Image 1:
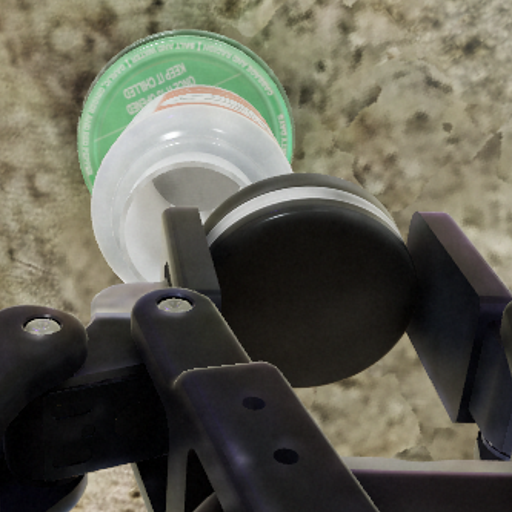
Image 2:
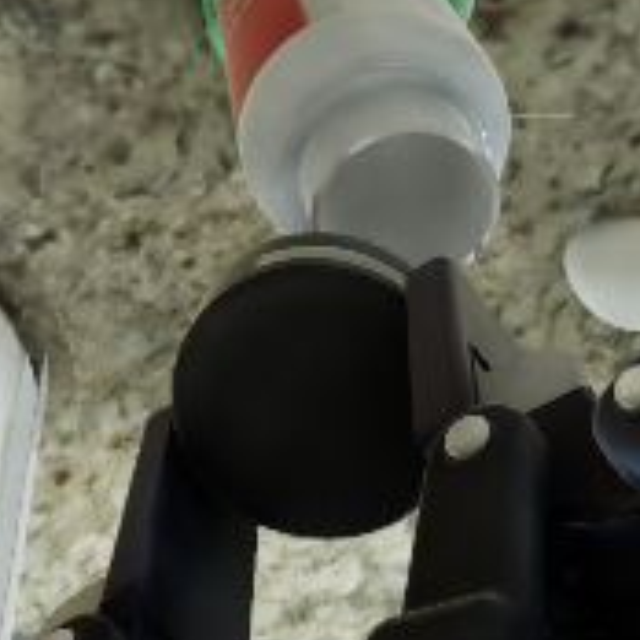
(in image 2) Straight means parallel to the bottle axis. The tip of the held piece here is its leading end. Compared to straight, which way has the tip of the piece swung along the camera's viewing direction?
Away from the camera
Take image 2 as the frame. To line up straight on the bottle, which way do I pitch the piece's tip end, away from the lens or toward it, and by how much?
Toward the lens, 16°
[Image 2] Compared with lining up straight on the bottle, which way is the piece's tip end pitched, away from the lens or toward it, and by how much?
Away from the lens, 16°
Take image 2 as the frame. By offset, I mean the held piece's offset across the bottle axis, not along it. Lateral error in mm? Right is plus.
-18.9 mm
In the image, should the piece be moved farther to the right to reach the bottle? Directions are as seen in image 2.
Yes
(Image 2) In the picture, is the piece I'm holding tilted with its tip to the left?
No
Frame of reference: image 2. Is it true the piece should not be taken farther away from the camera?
Yes
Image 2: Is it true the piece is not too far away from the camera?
No
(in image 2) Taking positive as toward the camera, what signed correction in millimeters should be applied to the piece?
+6.0 mm
